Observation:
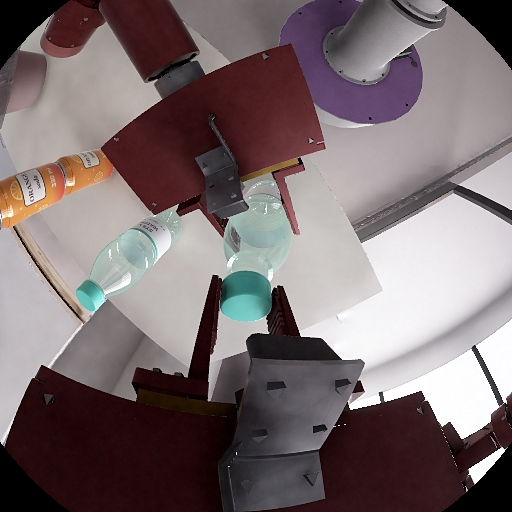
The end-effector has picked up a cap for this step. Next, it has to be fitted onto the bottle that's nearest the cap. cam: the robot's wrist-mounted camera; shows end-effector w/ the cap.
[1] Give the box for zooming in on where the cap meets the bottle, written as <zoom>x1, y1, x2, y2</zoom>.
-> <zoom>180, 230, 280, 330</zoom>
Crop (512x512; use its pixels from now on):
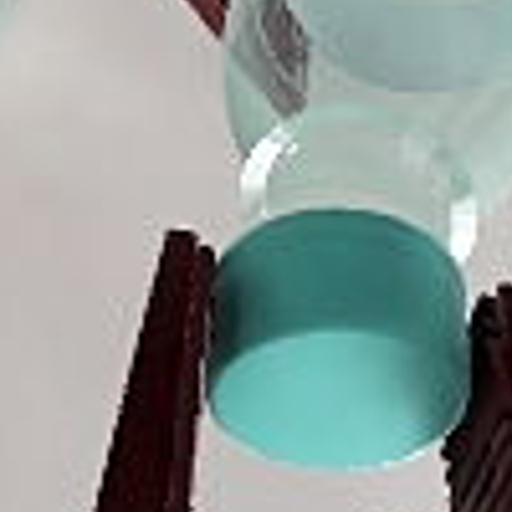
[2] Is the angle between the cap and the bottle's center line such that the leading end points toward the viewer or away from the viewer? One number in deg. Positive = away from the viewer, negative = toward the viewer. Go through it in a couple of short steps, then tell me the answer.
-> Leading end at x=336, y=297
10 mm back along its center line: x=336, y=359
If it were straight, that would be at x=323, y=347
The difference has a component of 9.8 px away from the viewer
At about 6.02 px/mm, that's 9.8 / 6.02 = 1.6 mm
Its back end leans asin(1.6 / 10) = 9° that way, so its leading end points toward the viewer
Final answer: -9
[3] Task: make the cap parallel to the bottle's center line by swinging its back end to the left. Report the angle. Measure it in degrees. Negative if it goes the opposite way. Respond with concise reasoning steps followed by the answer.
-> Leading end at x=336, y=297
10 mm back along its center line: x=336, y=359
If it were straight, that would be at x=323, y=347
The difference has a component of 15.1 px to the right
At about 8.16 px/mm, that's 15.1 / 8.16 = 1.9 mm
Its back end leans asin(1.9 / 10) = 11° that way, so its leading end points to the left
Final answer: 11
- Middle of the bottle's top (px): x=356, y=214
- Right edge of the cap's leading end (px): x=461, y=310
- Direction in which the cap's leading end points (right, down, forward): [-0.03, -0.66, 0.75]
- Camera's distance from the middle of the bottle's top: 15.6 cm
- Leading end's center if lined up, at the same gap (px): x=338, y=283
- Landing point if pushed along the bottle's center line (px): x=354, y=228
